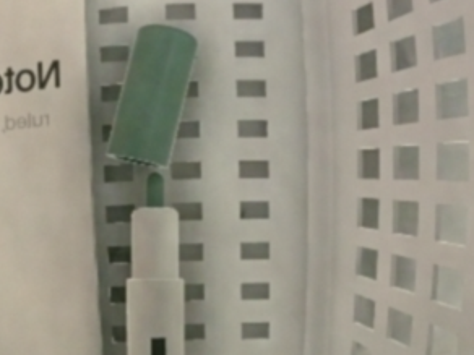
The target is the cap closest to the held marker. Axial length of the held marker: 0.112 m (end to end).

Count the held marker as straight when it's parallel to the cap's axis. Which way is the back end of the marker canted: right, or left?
It's canted right.
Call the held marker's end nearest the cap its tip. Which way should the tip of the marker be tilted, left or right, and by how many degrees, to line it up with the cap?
Right, 13 degrees
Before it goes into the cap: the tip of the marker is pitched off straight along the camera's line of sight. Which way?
Away from the lens
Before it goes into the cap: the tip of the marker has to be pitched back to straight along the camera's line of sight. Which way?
Toward the lens
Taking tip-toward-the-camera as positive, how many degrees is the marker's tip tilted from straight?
-5 degrees
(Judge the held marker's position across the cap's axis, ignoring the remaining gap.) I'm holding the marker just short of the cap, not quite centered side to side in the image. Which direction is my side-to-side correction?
Leftward.
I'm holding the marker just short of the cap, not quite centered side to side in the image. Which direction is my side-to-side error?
Rightward.
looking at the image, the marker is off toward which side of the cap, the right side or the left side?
the right side
